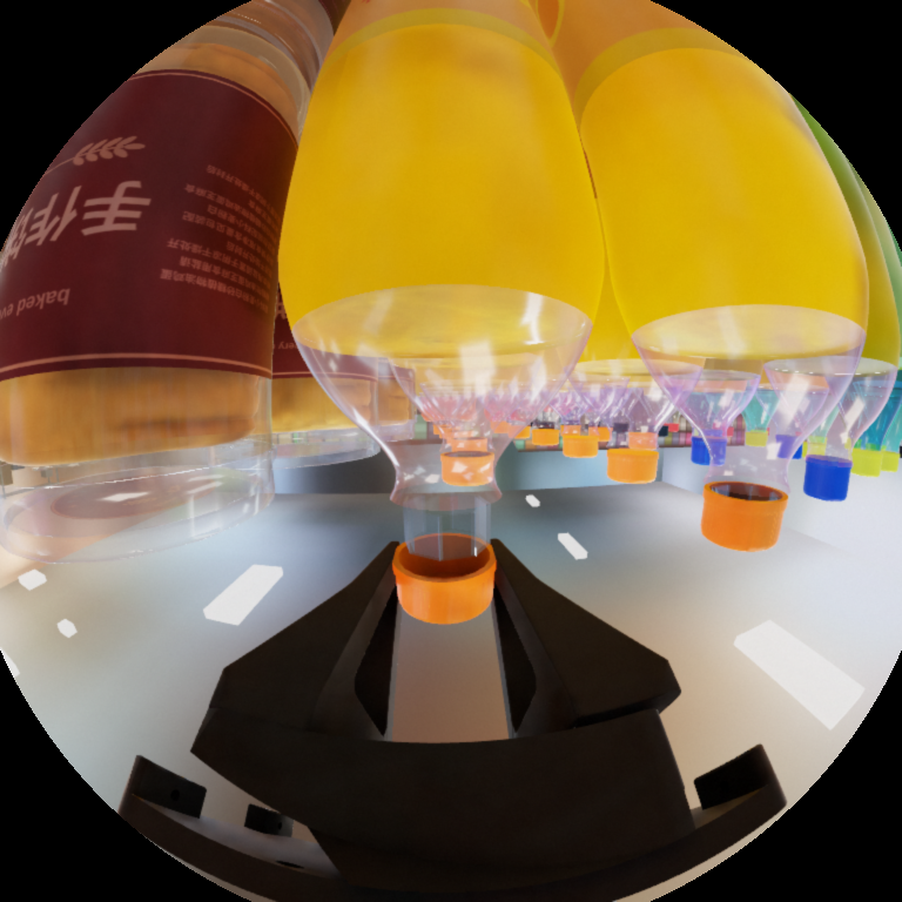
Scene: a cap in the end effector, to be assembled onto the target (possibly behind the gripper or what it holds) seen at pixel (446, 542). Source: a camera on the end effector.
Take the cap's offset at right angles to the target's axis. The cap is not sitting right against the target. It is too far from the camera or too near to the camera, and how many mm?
Too near to the camera, by 2.3 mm.
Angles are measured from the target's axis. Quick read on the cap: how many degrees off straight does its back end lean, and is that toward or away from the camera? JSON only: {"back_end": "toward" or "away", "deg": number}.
{"back_end": "away", "deg": 4}
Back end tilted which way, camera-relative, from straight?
Away from the camera.
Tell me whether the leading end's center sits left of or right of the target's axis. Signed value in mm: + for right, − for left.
-0.9
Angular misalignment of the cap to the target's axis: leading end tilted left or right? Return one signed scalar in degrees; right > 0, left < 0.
0
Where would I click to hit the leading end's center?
[444, 554]
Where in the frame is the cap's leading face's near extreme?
[444, 582]
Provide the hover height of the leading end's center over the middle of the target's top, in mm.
2.8
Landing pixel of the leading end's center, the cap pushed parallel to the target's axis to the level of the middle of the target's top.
[443, 545]
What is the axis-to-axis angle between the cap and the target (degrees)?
4
